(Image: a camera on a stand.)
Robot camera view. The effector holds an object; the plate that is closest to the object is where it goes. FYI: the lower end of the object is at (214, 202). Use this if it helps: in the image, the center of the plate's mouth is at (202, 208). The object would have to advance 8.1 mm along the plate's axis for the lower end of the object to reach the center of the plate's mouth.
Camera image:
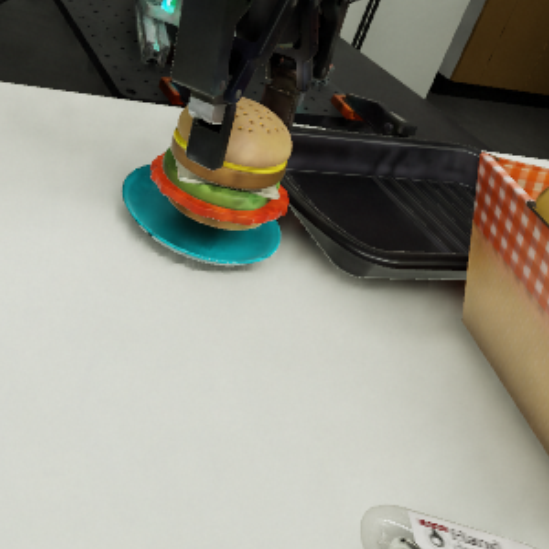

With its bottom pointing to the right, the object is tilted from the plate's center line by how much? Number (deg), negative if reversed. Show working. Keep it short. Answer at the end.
Bottom at (214, 202)
50 mm back along its center line: (235, 127)
If it were straight, that would be at (241, 130)
The difference has a component of 6.0 px to the left
At about 1.75 px/mm, that's 6.0 / 1.75 = 3.4 mm
Its top leans asin(3.4 / 50) = 4° that way, so its bottom points to the right
Answer: 4
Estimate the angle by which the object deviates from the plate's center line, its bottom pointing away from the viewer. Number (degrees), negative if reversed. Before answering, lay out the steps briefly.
If it were straight, the object would be seen about 60° from end-on
It's seen about 63° from end-on
Its top leans 63 - 60 = 3° away from the viewer, so its bottom points toward the viewer
Answer: -3
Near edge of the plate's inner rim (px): (186, 250)
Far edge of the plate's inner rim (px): (214, 173)
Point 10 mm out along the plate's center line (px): (206, 194)
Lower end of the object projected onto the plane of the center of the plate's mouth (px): (210, 213)
